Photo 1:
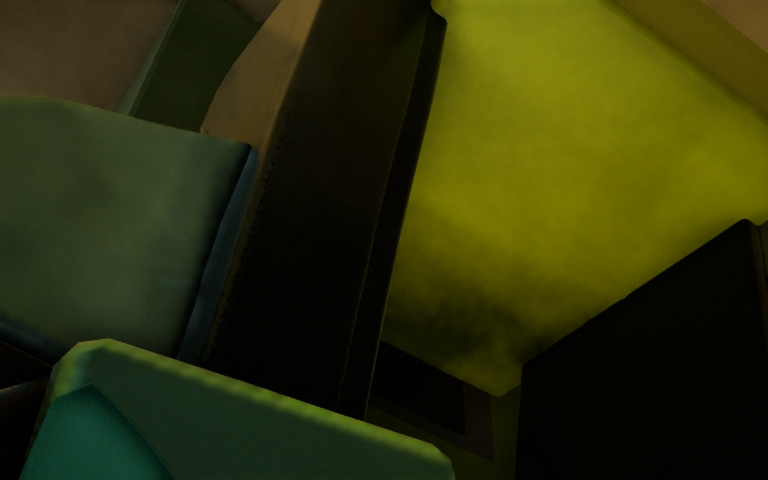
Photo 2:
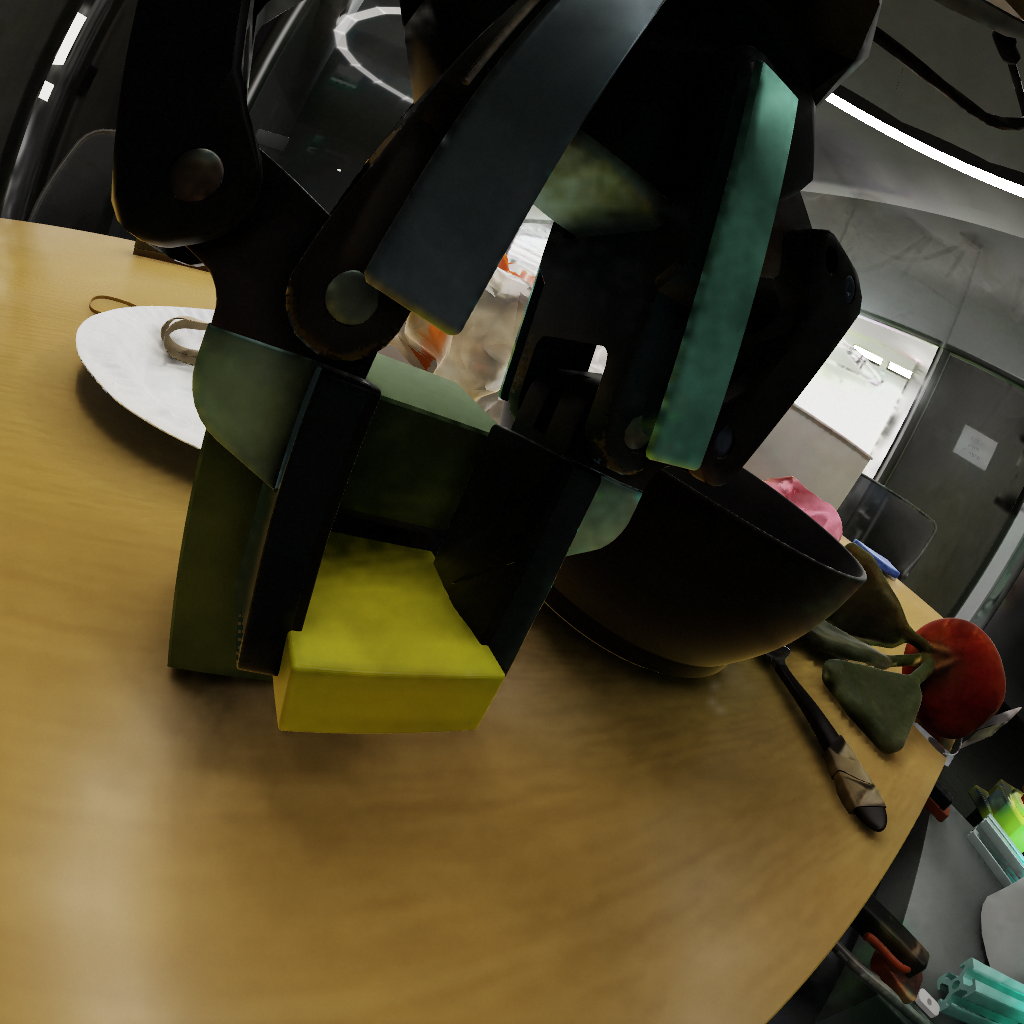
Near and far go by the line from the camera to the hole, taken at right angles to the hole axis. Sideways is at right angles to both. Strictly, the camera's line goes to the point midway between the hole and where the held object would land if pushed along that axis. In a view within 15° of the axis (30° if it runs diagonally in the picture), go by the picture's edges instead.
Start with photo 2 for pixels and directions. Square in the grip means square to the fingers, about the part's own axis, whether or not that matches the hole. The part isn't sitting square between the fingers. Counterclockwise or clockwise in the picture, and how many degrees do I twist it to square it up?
Clockwise, 2.6°
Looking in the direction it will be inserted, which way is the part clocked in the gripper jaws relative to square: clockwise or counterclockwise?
Counterclockwise
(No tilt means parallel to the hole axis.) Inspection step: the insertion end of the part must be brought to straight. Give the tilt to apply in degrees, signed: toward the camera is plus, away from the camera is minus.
3.9°
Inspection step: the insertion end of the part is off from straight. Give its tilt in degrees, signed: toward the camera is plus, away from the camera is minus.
-3.9°
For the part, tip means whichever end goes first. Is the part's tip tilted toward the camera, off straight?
No.
